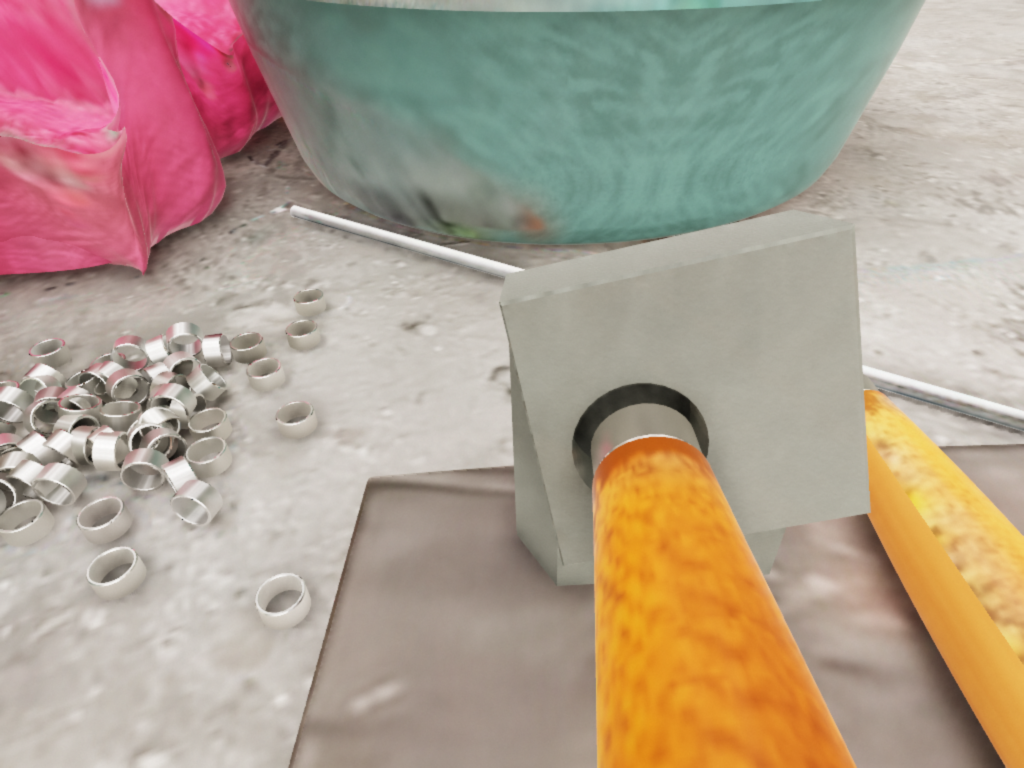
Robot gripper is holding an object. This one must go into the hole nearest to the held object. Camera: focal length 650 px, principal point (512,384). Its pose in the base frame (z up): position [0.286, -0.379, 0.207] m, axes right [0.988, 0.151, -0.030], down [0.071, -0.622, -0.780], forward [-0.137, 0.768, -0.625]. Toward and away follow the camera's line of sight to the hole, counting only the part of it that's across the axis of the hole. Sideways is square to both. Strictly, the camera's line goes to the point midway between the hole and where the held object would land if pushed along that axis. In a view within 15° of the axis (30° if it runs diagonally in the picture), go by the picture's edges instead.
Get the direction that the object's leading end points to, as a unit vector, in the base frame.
[-0.12, 0.98, -0.13]
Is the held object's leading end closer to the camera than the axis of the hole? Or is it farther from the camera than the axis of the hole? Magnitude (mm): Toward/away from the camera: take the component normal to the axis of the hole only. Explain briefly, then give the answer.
Leading end at (641,441), hole at (640,446)
Gap along the axis ≈ 3.1 mm
Pushed straight in, it lands at (639,433)
Its miss has a component of 13.2 px closer to the camera
Scale that way ≈ 5.18 px/mm
Offset = 13.2 / 5.18 = 2.5 mm
So: 2.5 mm closer
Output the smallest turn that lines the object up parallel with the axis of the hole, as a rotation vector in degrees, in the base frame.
[-11, -1, 0]
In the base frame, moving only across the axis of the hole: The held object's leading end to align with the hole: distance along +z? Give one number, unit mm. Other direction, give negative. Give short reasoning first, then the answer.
Move right ≈ -0.6 mm, along [0.92, 0.22, 0.32]
Move farther from the camera ≈ 2.5 mm, along [0.38, -0.26, -0.89]
z: -0.6 × 0.32 + 2.5 × -0.89 = -2.4 mm
So: -2.4
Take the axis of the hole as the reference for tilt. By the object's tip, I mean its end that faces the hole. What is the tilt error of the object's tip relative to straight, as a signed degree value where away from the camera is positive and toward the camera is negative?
-11°
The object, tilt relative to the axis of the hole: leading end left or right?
Right
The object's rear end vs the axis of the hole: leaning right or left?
Left
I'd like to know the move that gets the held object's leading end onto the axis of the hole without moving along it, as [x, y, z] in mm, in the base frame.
[0.4, -0.8, -2.5]
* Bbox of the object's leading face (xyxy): [591, 398, 693, 480]
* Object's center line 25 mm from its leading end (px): (667,549)
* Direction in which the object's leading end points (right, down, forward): [0.03, -0.52, 0.85]
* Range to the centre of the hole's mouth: 11.7 cm
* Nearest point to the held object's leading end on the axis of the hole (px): (642,454)
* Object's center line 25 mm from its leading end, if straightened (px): (669,519)
